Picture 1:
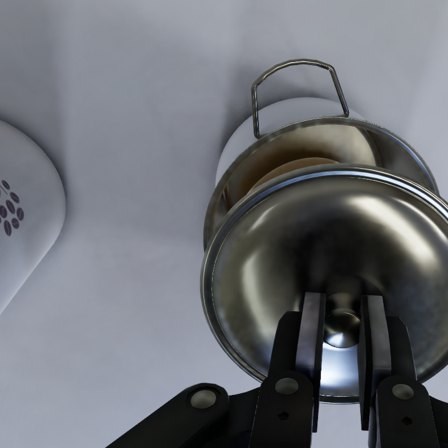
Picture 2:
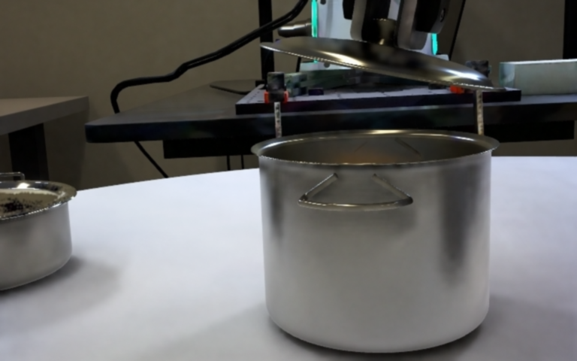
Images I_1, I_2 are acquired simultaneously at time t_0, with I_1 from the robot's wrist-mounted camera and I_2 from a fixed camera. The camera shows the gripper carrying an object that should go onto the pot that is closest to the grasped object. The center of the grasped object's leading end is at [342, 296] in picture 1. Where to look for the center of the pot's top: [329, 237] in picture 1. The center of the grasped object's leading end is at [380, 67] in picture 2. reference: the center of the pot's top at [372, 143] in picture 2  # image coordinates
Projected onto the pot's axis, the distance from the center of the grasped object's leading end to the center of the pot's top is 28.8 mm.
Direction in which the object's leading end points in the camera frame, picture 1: [-0.01, -0.39, 0.92]
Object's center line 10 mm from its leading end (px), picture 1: [342, 314]
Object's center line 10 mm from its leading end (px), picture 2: [385, 41]
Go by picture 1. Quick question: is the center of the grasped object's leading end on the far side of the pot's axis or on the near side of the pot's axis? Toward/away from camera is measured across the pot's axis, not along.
Far side
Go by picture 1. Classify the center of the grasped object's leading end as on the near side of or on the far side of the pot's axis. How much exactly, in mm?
8.1 mm to the far side
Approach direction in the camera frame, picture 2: [0.04, 0.98, 0.19]
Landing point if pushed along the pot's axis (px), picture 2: [381, 140]
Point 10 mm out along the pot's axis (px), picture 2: [372, 117]
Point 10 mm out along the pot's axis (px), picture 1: [334, 248]
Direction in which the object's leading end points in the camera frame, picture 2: [-0.17, 0.96, 0.23]
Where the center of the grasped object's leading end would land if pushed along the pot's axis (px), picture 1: [327, 257]
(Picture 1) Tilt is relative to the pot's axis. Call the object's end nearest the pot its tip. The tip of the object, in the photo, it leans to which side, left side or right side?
right
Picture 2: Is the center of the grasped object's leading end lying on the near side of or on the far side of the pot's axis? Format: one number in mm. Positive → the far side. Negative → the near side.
8.3
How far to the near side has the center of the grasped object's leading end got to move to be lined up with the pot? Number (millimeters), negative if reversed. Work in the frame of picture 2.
8.3
